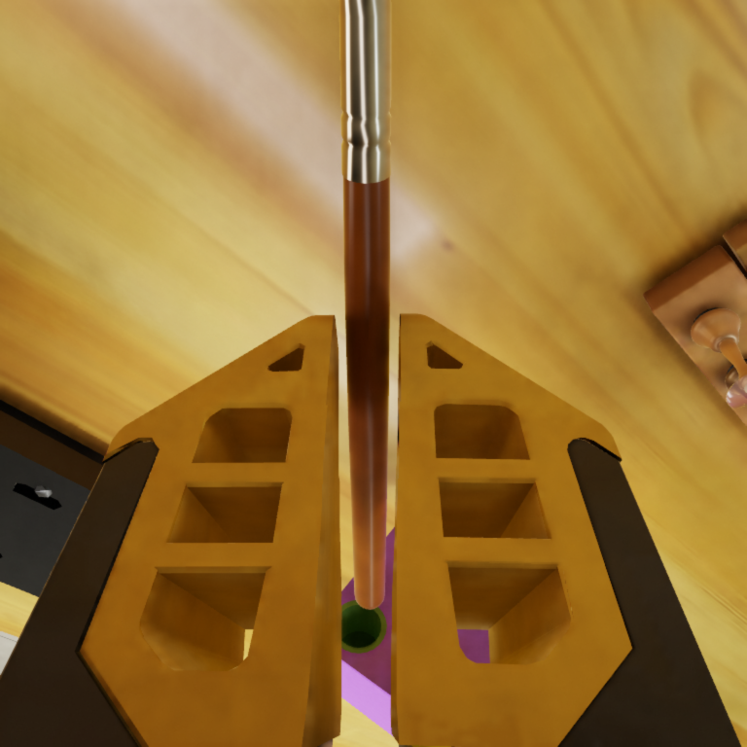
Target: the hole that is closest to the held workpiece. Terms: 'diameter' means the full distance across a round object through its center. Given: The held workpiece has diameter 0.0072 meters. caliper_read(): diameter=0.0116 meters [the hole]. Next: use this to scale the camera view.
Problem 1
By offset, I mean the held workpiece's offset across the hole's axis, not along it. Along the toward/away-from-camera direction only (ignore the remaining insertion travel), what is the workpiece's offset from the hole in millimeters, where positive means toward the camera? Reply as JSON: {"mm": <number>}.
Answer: {"mm": 2}
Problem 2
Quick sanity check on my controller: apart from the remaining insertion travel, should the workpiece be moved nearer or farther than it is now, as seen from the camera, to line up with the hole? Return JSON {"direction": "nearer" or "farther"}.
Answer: {"direction": "farther"}
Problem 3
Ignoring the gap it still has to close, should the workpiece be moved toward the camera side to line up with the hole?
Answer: No
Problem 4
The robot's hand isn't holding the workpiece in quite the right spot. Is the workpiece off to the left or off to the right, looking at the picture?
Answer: It's off to the right.
